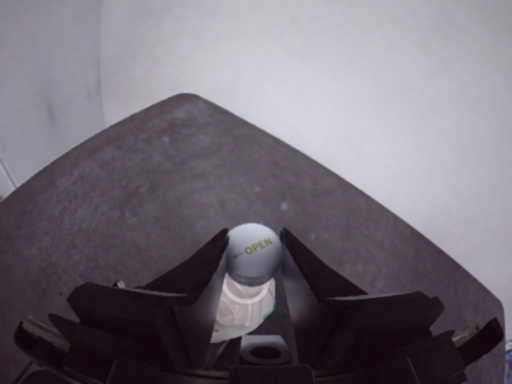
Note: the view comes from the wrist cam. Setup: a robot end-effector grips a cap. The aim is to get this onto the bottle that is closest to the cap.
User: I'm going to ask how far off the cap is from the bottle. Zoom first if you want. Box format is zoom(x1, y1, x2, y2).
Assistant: zoom(200, 220, 300, 320)
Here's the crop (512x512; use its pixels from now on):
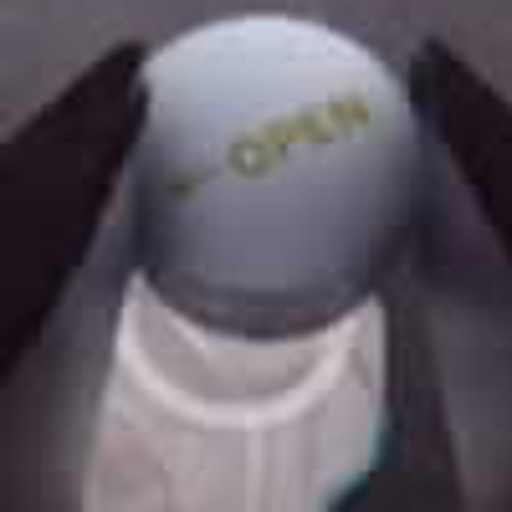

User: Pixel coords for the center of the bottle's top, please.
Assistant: [263, 268]

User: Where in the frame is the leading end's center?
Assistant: [262, 207]

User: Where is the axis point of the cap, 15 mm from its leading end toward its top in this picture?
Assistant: [267, 145]

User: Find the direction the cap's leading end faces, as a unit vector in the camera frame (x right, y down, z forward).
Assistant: [-0.05, 0.64, 0.77]

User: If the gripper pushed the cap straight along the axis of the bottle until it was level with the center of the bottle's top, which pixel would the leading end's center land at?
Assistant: [236, 245]

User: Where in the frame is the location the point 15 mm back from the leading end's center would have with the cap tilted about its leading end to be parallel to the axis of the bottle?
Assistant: [304, 146]

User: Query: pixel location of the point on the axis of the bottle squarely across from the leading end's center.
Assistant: [291, 232]

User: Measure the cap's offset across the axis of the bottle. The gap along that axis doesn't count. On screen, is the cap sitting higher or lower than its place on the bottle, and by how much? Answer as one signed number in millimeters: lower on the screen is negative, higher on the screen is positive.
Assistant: +2.5 mm

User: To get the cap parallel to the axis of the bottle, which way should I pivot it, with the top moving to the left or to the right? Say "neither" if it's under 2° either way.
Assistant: Right

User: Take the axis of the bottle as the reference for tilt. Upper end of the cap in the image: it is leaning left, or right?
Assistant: left
